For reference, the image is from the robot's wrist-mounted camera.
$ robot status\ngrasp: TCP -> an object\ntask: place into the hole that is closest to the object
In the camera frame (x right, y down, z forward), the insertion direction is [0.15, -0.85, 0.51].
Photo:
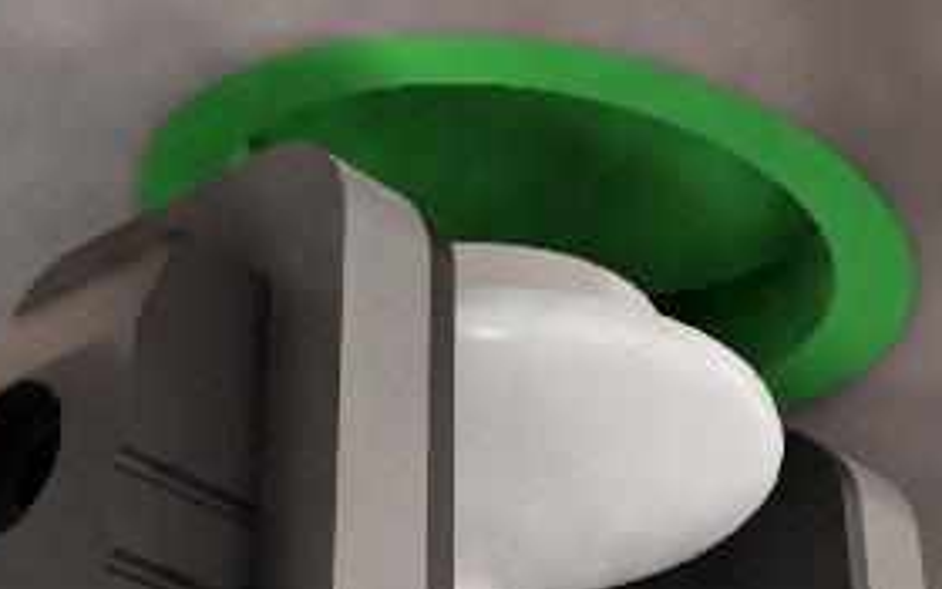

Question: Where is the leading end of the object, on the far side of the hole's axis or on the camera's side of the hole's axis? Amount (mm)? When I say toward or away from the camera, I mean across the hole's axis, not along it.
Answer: far side, 1.6 mm

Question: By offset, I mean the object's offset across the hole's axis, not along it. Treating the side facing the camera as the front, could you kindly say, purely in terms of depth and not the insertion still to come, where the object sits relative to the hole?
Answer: Behind it

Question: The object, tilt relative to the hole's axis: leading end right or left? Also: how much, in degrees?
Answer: left, 9°

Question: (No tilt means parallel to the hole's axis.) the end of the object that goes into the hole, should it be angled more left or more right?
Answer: right

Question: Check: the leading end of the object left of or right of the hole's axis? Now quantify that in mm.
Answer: left, 1.9 mm

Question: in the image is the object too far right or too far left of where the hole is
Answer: too far left

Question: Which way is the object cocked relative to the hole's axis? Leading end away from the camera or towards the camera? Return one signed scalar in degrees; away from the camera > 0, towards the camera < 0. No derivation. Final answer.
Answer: 3

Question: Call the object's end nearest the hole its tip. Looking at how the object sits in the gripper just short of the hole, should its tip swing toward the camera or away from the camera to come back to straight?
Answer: Its tip should swing 3° toward the camera.

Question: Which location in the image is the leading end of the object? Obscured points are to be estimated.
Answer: (466, 346)

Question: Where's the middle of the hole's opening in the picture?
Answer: (519, 258)

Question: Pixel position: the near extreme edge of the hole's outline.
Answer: (548, 90)

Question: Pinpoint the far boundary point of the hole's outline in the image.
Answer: (496, 394)

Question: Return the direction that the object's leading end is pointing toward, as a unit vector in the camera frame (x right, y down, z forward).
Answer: [-0.01, -0.84, 0.55]

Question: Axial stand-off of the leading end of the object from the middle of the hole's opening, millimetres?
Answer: 4.4 mm

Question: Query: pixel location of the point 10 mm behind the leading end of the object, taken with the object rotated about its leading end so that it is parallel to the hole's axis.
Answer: (436, 535)

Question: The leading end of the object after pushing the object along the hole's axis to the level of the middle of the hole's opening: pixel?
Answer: (479, 268)
